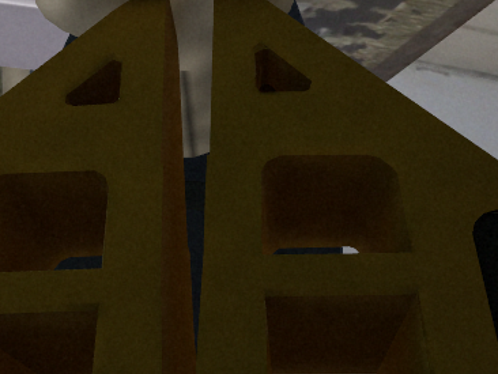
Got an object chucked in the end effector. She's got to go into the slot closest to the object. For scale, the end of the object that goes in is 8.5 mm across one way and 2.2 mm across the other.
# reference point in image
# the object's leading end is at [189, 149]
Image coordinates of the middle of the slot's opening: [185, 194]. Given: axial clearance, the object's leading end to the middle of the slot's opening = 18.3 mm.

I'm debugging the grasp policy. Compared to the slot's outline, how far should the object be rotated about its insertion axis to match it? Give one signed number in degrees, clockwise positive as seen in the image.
3°
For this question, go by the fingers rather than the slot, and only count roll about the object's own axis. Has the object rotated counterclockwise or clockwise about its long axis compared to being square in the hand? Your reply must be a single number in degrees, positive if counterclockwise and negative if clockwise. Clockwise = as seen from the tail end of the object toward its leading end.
0
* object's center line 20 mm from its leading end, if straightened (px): [200, 93]
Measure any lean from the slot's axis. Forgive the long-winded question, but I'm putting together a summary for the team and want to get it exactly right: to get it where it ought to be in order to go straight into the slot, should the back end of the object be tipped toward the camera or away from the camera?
Away
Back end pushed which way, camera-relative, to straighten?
Away from the camera.
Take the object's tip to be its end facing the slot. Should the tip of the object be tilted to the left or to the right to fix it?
The tip should be tilted to the left.
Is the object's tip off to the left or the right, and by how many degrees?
The right, 6°
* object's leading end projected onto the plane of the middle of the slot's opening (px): [181, 190]
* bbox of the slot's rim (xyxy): [150, 179, 219, 209]
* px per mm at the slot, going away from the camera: 6.3
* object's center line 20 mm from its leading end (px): [181, 97]
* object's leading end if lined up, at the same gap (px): [194, 154]
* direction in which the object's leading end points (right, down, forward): [0.05, 0.43, 0.90]
